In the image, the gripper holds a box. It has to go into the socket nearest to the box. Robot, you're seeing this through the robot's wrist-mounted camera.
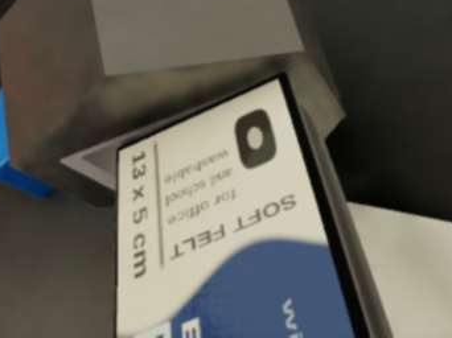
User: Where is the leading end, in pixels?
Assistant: [221, 143]
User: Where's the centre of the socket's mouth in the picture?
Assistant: [187, 141]
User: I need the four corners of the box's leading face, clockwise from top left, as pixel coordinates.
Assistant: [114, 145], [285, 68], [325, 141], [163, 211]
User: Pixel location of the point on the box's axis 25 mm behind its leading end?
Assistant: [232, 208]
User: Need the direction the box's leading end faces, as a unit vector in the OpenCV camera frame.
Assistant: [-0.08, -0.51, 0.86]
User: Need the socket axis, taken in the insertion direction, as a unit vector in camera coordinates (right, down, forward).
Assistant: [-0.21, -0.82, 0.53]
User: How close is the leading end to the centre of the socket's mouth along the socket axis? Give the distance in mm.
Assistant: 8.6 mm
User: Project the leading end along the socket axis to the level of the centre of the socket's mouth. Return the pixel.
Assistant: [214, 116]
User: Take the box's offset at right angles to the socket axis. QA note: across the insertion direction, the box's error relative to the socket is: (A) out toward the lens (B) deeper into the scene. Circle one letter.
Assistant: A
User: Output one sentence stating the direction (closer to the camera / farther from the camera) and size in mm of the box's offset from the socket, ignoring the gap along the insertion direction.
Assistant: The box is 12.7 mm closer to the camera.
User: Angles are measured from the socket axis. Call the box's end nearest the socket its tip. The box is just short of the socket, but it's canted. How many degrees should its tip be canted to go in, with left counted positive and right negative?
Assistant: +4°
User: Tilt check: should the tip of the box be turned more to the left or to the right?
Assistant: left
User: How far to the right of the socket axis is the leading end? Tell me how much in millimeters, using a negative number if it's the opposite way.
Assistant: +9.4
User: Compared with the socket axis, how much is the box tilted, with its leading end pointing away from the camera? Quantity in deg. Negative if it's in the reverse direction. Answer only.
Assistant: +28
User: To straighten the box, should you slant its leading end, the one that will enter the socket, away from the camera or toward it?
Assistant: toward
